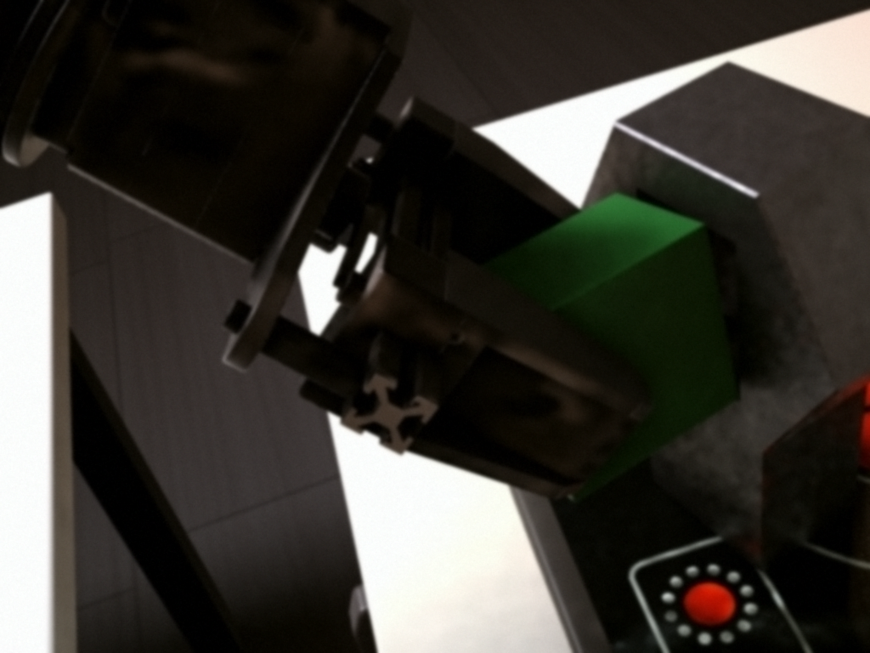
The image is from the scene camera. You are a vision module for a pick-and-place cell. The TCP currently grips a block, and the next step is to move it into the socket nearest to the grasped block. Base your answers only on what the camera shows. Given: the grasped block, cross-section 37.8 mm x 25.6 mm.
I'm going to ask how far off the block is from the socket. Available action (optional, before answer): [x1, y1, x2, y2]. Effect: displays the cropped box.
[460, 50, 860, 450]
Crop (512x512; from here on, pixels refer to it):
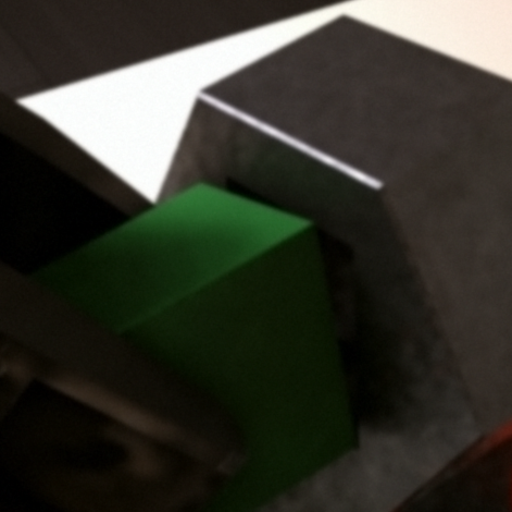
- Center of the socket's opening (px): (293, 315)
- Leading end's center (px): (279, 313)
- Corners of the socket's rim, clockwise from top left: (225, 175), (353, 247), (359, 451), (244, 369)
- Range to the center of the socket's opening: 20.6 cm
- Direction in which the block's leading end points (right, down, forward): [0.84, -0.46, 0.29]
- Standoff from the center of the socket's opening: 2.5 mm
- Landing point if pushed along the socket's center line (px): (292, 305)
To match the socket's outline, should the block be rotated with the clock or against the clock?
with
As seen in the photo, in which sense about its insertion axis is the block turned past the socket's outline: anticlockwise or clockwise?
anticlockwise
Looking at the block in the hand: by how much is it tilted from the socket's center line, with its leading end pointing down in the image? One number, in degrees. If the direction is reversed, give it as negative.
1
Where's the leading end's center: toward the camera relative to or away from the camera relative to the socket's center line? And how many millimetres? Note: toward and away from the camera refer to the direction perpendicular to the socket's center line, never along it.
Toward, 1.4 mm
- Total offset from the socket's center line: 1.9 mm
